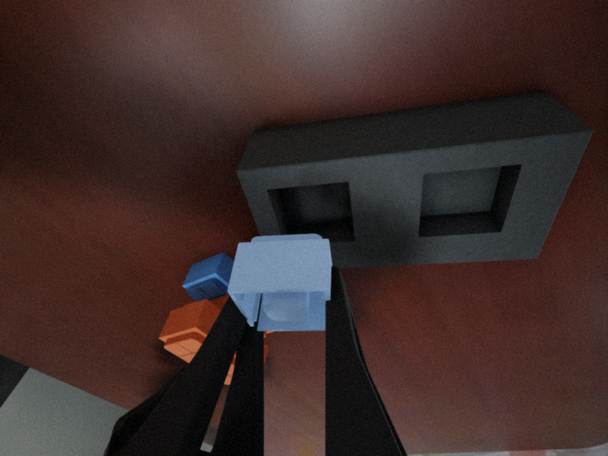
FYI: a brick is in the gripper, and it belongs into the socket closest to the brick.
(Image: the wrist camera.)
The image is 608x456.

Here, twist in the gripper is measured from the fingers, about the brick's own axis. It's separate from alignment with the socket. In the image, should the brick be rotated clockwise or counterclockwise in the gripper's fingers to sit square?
counterclockwise

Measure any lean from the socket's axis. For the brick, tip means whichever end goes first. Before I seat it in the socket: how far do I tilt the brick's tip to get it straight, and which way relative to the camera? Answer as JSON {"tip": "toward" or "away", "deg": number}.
{"tip": "away", "deg": 7}

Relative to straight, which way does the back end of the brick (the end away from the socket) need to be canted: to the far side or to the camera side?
Camera side

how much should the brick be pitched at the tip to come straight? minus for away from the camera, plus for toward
-7°

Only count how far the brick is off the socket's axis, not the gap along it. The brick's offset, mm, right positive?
-7 mm

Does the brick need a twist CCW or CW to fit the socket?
It needs a 3° twist CCW.

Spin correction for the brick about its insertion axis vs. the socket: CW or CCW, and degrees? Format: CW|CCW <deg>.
CCW 3

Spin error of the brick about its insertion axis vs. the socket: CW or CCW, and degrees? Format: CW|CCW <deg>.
CW 3

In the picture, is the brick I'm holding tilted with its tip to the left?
Yes

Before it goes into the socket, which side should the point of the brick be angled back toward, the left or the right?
It should be angled back toward the right.
